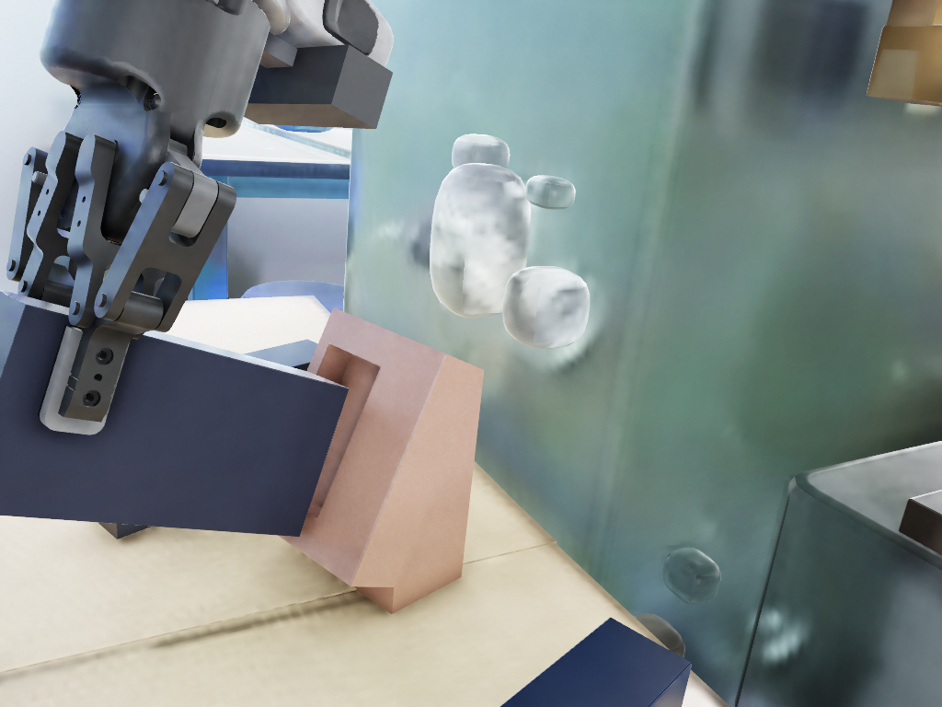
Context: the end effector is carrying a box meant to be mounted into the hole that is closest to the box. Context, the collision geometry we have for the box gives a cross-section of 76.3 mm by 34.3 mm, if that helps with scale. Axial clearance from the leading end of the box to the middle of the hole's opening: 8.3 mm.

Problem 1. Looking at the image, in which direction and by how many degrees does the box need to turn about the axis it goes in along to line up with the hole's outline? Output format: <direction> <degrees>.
clockwise 3.4
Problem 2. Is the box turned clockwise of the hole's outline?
No.
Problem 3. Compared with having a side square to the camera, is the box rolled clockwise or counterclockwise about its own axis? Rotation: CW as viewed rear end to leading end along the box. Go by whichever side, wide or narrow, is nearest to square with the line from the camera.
Clockwise
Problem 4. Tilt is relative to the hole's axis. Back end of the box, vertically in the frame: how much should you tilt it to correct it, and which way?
1.5°, up
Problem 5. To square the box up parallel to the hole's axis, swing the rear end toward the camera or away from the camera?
Toward
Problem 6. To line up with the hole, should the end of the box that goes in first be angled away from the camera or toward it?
away
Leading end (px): (304,452)
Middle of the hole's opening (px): (323,428)
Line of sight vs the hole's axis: 43.8°
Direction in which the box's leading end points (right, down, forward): [0.62, 0.22, 0.75]
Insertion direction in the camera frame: [0.54, 0.24, 0.81]
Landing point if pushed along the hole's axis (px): (315,454)
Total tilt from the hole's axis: 6.2°
